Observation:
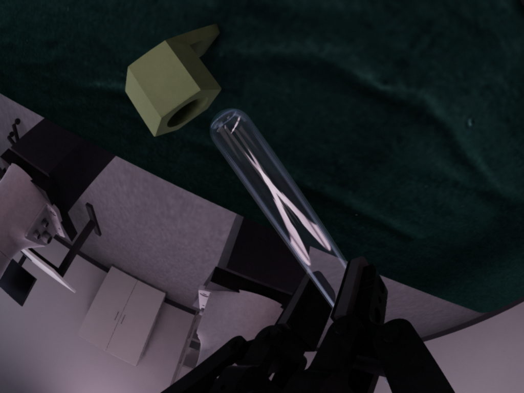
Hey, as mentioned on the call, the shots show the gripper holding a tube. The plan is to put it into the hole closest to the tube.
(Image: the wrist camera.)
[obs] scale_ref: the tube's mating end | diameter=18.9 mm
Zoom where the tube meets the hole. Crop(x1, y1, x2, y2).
crop(120, 10, 370, 260)
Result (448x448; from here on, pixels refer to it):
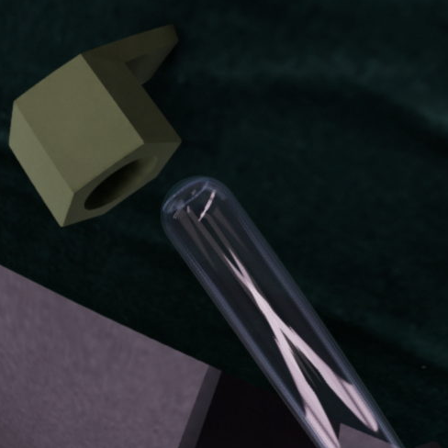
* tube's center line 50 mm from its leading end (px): (295, 350)
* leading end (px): (178, 184)
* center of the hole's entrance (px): (120, 183)
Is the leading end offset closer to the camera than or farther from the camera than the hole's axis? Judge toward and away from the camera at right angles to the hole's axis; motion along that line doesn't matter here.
closer
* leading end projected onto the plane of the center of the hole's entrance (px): (154, 150)
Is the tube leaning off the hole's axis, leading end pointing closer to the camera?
no
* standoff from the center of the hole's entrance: 10.8 mm
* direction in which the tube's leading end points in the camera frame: [-0.57, -0.81, -0.08]
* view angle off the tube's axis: 73.0 degrees
